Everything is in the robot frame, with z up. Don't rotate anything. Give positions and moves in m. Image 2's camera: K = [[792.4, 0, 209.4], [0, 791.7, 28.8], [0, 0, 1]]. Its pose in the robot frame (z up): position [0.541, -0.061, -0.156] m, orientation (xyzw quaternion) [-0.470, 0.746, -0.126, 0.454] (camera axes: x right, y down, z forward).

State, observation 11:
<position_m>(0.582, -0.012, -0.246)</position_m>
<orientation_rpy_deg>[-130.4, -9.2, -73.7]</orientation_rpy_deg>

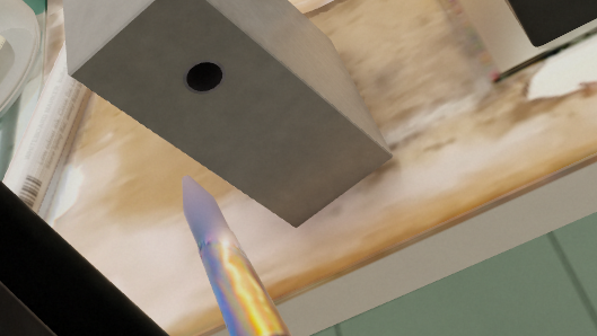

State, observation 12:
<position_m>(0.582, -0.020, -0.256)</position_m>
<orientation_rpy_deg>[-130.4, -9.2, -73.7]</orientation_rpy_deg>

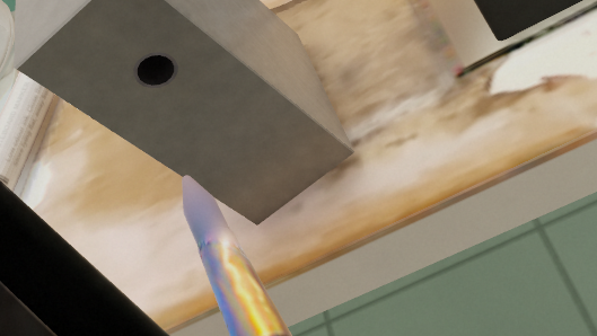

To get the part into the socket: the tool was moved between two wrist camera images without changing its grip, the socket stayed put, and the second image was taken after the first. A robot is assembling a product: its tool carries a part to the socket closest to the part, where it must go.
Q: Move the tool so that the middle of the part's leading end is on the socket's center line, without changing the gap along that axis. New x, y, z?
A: (0.582, -0.022, -0.249)
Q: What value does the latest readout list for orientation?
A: [-130.4, -9.2, -73.7]
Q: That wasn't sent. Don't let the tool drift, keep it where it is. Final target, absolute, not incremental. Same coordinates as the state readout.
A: (0.582, -0.020, -0.256)
